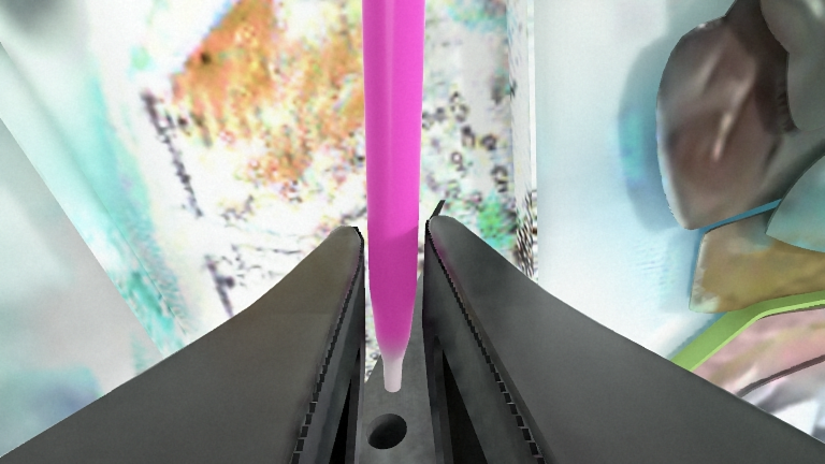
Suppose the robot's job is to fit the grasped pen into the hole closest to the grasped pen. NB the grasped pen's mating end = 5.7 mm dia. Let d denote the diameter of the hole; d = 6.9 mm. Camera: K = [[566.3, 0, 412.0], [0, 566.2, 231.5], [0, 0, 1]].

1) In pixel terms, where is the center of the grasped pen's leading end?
(392, 386)

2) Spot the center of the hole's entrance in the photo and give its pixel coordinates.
(386, 430)

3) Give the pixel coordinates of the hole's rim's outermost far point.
(381, 414)

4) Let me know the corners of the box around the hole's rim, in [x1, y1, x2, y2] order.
[365, 413, 407, 449]

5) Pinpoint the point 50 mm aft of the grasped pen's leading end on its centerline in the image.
(393, 105)

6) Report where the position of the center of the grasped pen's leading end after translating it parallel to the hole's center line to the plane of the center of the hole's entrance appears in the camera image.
(396, 398)

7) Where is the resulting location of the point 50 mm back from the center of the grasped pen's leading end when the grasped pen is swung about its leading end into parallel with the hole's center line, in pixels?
(311, 112)

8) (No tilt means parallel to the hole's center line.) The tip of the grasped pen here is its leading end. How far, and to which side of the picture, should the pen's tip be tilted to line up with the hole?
11° to the right

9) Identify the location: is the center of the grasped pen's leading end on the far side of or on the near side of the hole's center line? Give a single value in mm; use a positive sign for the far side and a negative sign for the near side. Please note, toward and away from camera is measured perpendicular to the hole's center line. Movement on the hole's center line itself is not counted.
6

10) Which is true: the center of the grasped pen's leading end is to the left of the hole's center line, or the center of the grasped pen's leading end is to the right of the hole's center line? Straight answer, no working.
right

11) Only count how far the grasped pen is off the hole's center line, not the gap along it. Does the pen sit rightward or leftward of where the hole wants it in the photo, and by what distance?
Rightward, 3 mm
